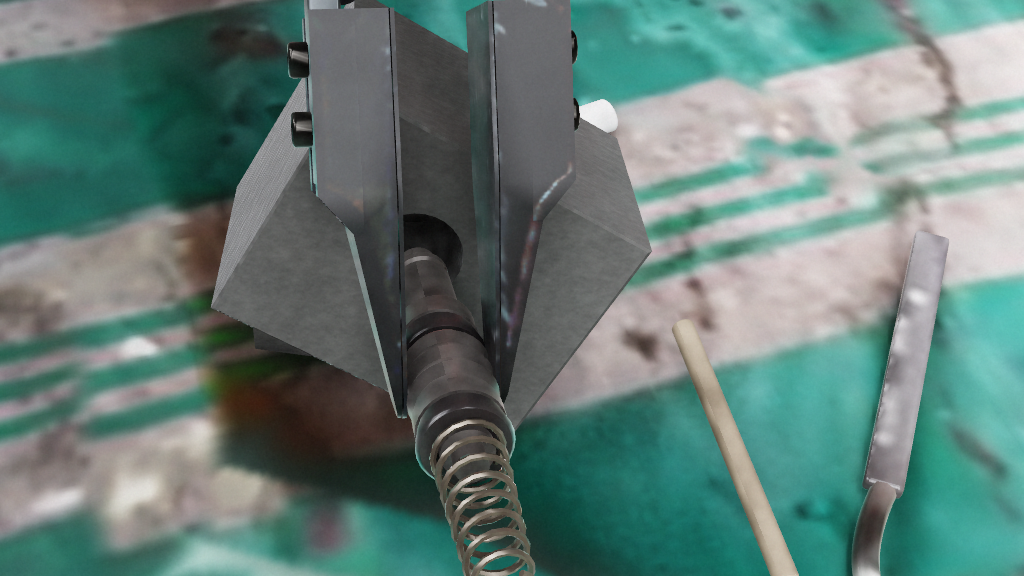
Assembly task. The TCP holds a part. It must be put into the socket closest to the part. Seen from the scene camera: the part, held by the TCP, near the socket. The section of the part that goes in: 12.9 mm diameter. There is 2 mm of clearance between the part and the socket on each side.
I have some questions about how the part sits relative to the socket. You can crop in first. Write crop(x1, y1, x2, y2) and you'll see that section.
crop(250, 110, 580, 440)
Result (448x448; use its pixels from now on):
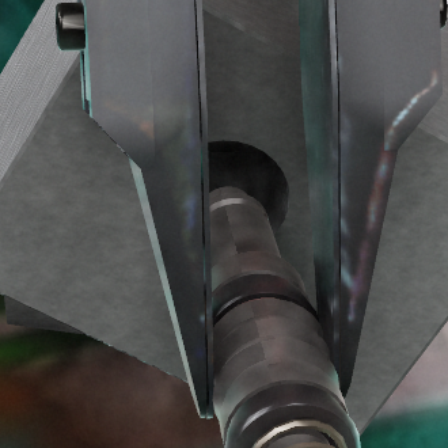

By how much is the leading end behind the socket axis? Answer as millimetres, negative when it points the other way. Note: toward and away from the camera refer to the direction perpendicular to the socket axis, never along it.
-1.7

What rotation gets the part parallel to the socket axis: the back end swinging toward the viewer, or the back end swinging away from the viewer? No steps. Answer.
away

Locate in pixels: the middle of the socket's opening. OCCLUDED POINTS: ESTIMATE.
[224, 198]

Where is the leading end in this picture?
[226, 210]

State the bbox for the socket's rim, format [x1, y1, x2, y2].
[160, 141, 289, 253]

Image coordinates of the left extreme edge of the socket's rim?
[159, 199]

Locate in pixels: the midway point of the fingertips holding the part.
[270, 415]

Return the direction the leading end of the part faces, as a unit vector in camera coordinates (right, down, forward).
[-0.18, -0.47, 0.86]

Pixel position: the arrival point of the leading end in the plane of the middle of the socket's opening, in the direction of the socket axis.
[226, 186]

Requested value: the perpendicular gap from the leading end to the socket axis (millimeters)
1.7 mm
